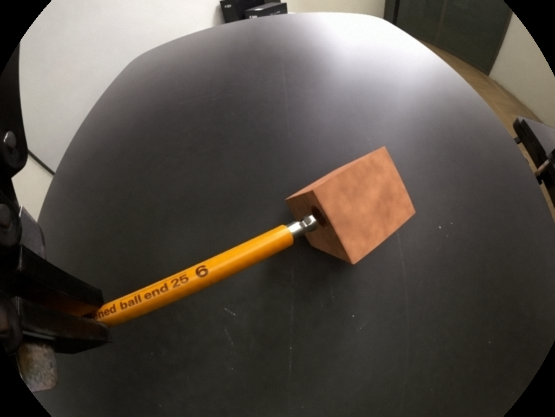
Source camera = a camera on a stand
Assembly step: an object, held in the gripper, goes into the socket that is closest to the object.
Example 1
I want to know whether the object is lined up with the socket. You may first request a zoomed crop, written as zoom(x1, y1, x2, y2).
zoom(260, 170, 370, 280)
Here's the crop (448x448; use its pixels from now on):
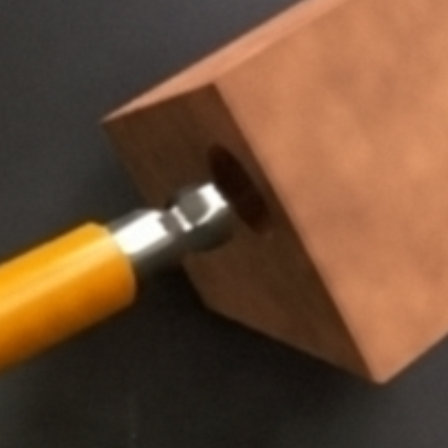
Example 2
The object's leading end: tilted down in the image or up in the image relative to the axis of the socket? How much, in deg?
Down, 5 deg
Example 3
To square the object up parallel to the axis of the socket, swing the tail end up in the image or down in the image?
Down
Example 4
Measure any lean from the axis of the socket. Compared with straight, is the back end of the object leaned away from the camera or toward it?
Toward the camera
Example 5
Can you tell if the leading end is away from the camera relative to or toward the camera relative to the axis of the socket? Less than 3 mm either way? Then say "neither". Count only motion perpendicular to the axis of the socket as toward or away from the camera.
Toward
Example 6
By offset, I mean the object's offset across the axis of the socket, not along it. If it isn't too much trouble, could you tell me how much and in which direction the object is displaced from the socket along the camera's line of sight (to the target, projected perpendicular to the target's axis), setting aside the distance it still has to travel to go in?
3.6 mm toward the camera
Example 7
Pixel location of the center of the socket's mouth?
(239, 190)
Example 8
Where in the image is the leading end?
(220, 207)
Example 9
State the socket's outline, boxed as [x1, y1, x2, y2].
[207, 142, 272, 238]
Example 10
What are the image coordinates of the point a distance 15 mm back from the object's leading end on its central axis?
(77, 279)
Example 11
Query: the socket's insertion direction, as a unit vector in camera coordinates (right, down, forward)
[0.85, -0.51, 0.15]
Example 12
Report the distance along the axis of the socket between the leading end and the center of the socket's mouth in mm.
3.3 mm
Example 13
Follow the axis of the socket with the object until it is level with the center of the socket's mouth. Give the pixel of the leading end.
(251, 187)
